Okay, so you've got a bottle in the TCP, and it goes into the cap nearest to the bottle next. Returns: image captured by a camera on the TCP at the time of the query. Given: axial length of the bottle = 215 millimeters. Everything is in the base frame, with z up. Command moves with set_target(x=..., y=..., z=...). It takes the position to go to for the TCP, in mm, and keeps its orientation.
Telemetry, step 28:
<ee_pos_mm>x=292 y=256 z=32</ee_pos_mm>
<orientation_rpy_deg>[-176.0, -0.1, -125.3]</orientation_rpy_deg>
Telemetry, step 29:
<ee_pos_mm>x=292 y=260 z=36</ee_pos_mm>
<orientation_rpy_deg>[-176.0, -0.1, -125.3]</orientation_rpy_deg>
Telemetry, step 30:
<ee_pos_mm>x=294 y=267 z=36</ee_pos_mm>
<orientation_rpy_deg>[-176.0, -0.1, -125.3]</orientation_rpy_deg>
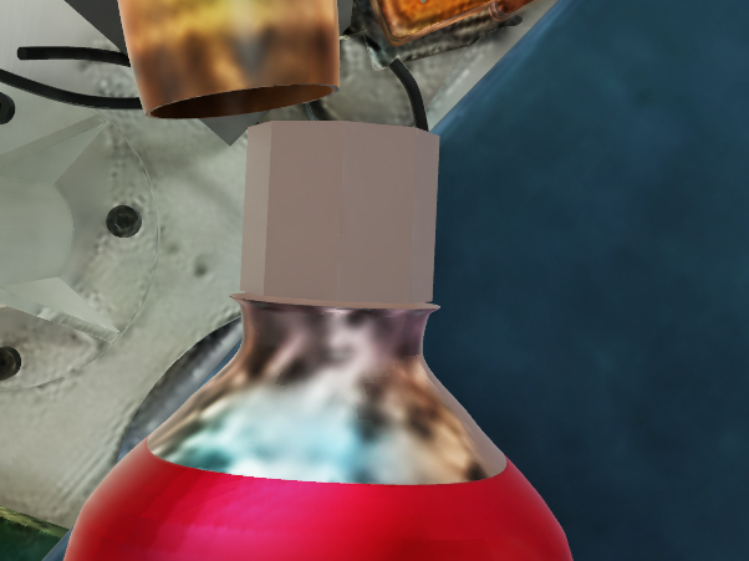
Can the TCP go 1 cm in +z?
set_target(x=294, y=267, z=46)
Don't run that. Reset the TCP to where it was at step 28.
set_target(x=292, y=256, z=32)
